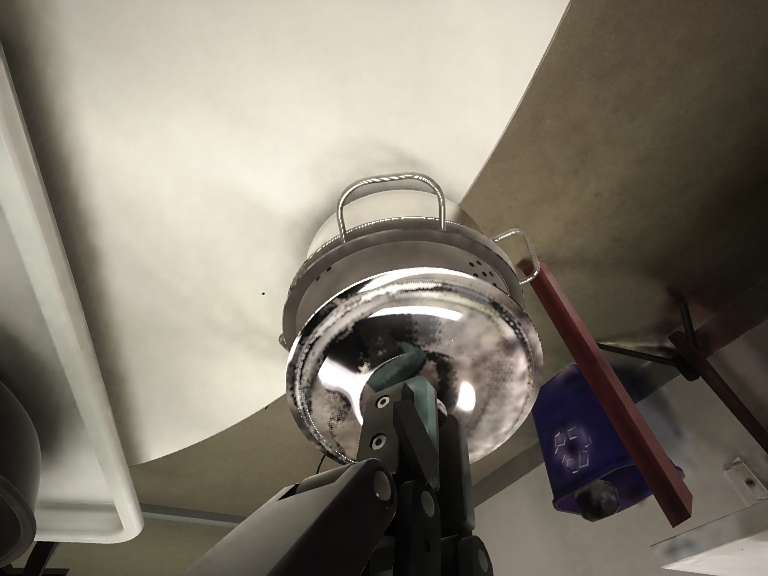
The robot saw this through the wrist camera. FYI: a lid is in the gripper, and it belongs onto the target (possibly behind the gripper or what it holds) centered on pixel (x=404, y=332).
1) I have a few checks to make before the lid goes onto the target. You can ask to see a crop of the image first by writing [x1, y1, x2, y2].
[140, 50, 580, 490]
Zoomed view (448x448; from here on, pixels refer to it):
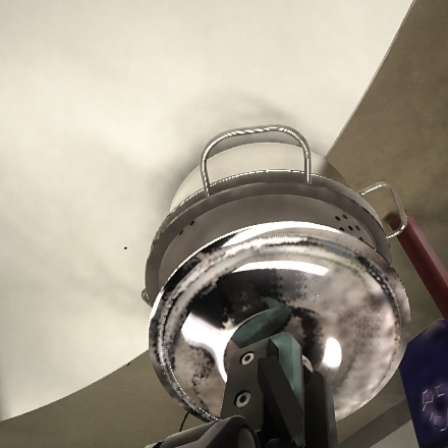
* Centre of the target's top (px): (269, 287)
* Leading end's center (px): (280, 341)
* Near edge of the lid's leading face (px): (262, 222)
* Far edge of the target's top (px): (279, 357)
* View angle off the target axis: 47°
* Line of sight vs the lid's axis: 40°
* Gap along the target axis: 0.0236 m
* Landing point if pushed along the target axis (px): (273, 294)
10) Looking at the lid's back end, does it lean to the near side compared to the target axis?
Yes
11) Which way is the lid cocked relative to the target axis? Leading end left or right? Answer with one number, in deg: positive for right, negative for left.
-2
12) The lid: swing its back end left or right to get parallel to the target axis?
Left
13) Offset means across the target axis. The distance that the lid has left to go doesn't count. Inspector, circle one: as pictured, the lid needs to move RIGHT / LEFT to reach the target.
Left
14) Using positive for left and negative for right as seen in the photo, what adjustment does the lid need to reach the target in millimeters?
+1.4 mm
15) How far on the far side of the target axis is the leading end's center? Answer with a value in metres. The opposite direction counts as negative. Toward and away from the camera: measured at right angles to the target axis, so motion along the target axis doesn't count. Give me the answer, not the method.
0.0047
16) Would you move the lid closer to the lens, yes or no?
Yes
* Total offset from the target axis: 0.0049 m
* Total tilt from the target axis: 15°
